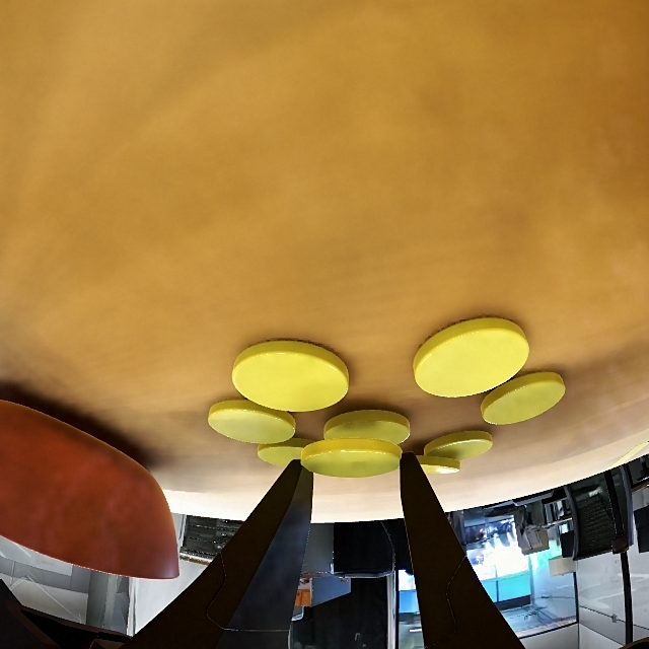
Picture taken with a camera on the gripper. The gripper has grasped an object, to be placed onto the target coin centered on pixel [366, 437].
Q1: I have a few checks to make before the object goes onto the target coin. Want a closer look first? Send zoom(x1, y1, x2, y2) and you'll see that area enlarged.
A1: zoom(240, 290, 450, 500)
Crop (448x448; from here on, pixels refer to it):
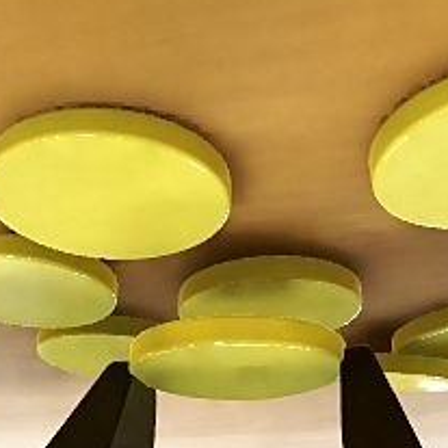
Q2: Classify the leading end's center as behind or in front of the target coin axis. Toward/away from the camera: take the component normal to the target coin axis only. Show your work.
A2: Leading end at [237, 350], target coin at [270, 315]
Gap along the axis ≈ 9.7 mm
Pushed straight on, it lands at [237, 284]
Its miss has a component of 32.2 px toward the viewer
Scale that way ≈ 2.52 px/mm
Offset = 32.2 / 2.52 = 12.8 mm
Final answer: in front
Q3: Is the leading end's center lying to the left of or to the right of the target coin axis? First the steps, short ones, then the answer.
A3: Leading end at [237, 350], target coin at [270, 315]
Gap along the axis ≈ 9.7 mm
Pushed straight on, it lands at [237, 284]
Its miss has a component of 32.3 px to the left
Scale that way ≈ 6.86 px/mm
Offset = 32.3 / 6.86 = 4.7 mm
Final answer: left
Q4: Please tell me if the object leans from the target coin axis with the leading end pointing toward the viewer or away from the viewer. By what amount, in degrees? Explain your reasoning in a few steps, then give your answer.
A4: Leading end at [237, 350]
10 mm back along its center line: [237, 422]
If it were straight, that would be at [238, 422]
The difference has a component of 0.1 px away from the viewer
At about 1.61 px/mm, that's 0.1 / 1.61 = 0.1 mm
Its rear end leans asin(0.1 / 10) = 1° that way, so its leading end points toward the viewer
Final answer: 1° toward
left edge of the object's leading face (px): [131, 349]
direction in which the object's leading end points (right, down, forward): [0.04, -0.77, 0.64]
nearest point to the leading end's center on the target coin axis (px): [272, 374]
